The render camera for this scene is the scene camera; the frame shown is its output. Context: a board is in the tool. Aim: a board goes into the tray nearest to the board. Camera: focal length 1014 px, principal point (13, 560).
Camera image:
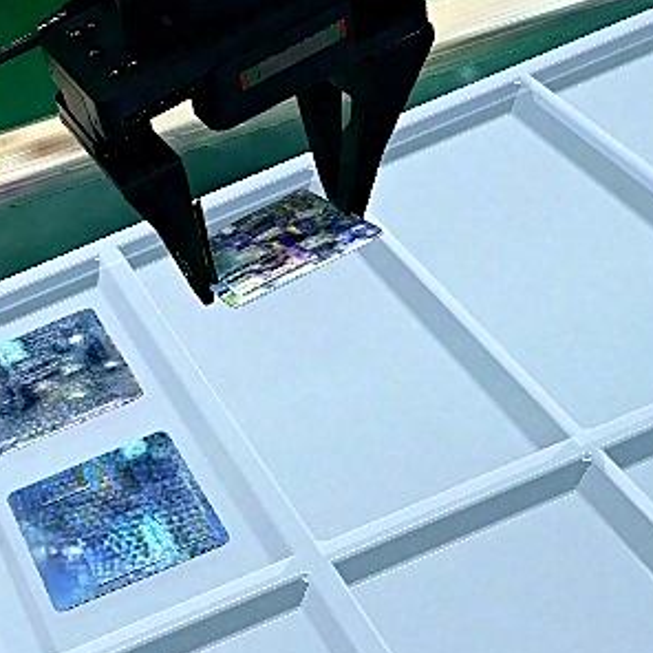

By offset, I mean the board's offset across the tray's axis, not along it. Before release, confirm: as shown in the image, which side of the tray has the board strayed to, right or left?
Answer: Left
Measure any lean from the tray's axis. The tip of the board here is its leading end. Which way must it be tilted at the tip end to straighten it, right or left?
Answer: left
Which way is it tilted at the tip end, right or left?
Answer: right
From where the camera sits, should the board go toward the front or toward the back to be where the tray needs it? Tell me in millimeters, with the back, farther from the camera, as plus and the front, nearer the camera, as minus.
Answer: -23 mm
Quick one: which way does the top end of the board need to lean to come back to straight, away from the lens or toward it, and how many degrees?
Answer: Toward the lens, 15°
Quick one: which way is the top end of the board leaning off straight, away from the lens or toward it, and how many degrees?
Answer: Away from the lens, 15°
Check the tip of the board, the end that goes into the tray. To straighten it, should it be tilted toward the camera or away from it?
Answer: Away from it
